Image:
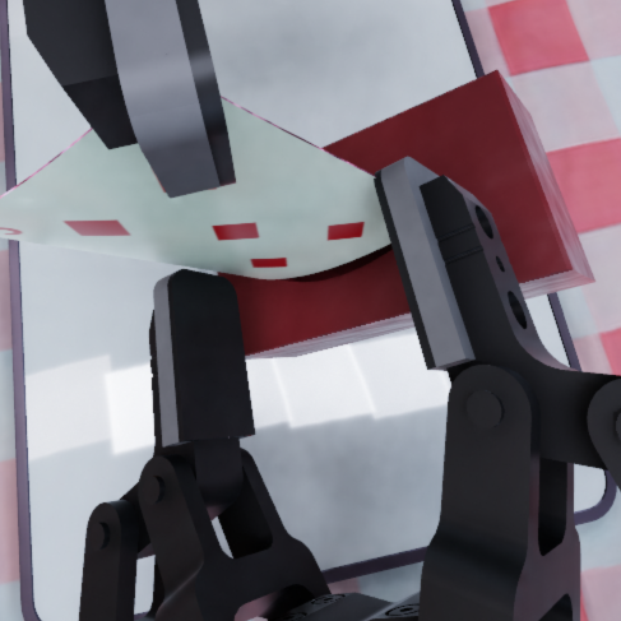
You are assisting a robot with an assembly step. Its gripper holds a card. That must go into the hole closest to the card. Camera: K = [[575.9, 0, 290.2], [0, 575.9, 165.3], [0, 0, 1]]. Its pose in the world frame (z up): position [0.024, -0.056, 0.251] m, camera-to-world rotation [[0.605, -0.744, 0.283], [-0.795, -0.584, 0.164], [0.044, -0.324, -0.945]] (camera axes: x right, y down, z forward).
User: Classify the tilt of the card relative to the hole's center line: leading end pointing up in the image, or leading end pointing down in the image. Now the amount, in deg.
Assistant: 1 degree down
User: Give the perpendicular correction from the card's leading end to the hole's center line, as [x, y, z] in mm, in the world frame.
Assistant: [-0.4, 2.6, -1.6]
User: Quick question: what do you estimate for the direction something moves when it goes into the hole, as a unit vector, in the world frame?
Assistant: [0.39, -0.45, -0.81]
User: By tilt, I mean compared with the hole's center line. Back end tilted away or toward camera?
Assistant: away
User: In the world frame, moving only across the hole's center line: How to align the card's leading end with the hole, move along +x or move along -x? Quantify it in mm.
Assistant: 0 mm
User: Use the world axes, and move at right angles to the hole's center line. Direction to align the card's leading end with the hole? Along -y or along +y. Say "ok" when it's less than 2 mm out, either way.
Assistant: +y
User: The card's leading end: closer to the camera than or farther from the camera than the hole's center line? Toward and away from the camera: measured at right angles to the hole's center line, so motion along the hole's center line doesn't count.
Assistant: closer
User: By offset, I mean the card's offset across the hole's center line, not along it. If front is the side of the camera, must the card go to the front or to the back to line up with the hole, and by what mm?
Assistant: To the back, 3 mm.
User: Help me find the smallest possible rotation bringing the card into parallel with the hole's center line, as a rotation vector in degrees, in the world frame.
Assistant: [3, 0, 1]
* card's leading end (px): x=348, y=255
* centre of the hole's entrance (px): x=351, y=254
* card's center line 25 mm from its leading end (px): x=290, y=239
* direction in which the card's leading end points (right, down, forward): [0.59, 0.26, 0.76]
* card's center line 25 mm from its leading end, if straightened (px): x=294, y=243
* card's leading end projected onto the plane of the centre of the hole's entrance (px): x=361, y=258
